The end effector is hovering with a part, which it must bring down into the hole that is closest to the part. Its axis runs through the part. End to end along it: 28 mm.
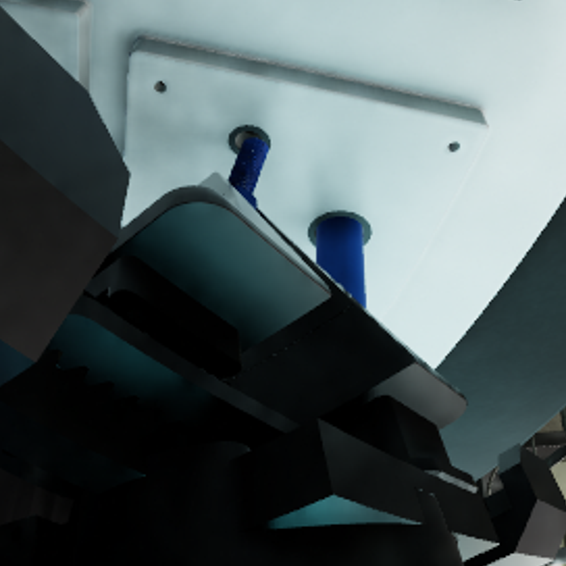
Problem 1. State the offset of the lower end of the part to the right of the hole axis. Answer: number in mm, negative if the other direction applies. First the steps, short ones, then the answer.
Leading end at (255, 146), hole at (249, 142)
Gap along the axis ≈ 2.8 mm
Pushed straight in, it lands at (256, 140)
Its miss has a component of 6.9 px to the right
Scale that way ≈ 3.29 px/mm
Offset = 6.9 / 3.29 = 2.1 mm
=> 2.1
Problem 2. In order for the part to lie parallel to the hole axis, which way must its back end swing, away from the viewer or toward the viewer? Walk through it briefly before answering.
If it were straight, the part would be seen about 39° from end-on
It's seen about 49° from end-on
Its back end leans 49 - 39 = 10° away from the viewer, so its leading end points toward the viewer
=> toward
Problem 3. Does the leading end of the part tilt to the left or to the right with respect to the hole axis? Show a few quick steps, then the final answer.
Leading end at (255, 146)
10 mm back along its center line: (246, 171)
If it were straight, that would be at (252, 168)
The difference has a component of 5.4 px to the left
At about 3.49 px/mm, that's 5.4 / 3.49 = 1.5 mm
Its back end leans asin(1.5 / 10) = 9° that way, so its leading end points to the right
=> right
